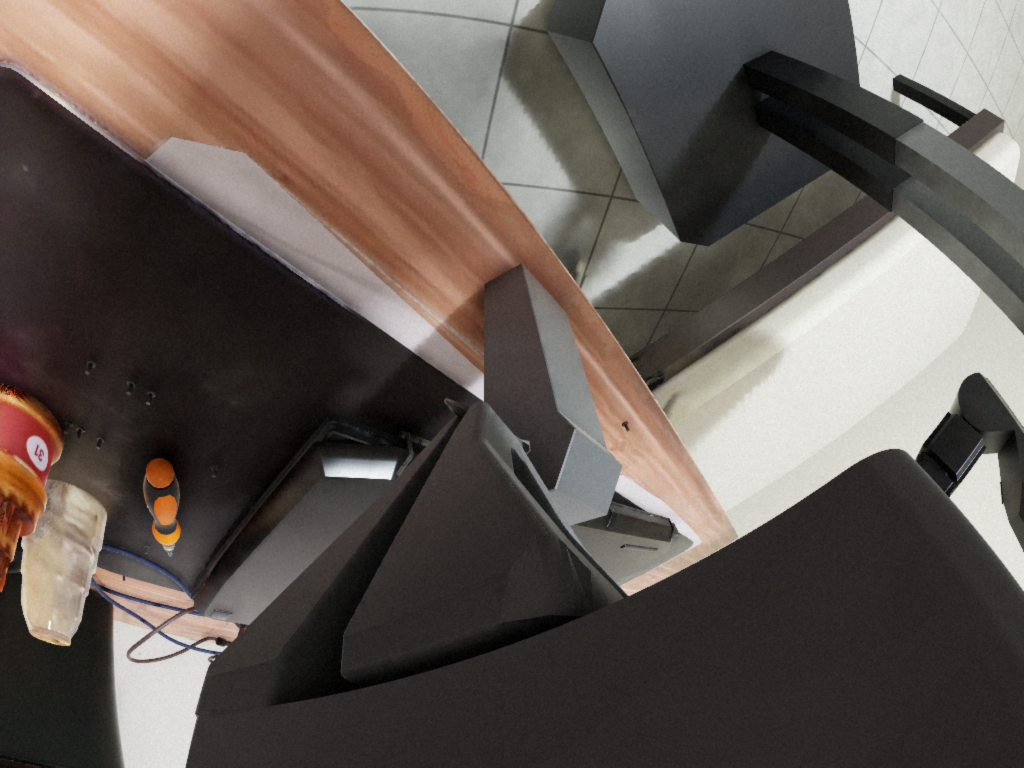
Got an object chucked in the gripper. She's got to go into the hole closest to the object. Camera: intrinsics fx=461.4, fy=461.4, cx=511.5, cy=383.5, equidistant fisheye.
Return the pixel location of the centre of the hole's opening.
[521, 448]
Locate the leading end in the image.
[515, 446]
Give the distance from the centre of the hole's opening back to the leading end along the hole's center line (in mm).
6 mm
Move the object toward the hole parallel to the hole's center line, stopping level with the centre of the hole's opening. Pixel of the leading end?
[527, 453]
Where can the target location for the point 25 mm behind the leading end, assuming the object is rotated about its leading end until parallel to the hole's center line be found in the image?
[452, 408]
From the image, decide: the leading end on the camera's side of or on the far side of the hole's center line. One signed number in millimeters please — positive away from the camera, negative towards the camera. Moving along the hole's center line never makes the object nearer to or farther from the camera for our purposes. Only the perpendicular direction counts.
-2
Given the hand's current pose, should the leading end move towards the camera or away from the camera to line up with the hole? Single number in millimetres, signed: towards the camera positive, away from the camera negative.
-2
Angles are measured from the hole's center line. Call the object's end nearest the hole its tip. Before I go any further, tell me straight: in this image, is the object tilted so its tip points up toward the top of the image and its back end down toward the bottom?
No
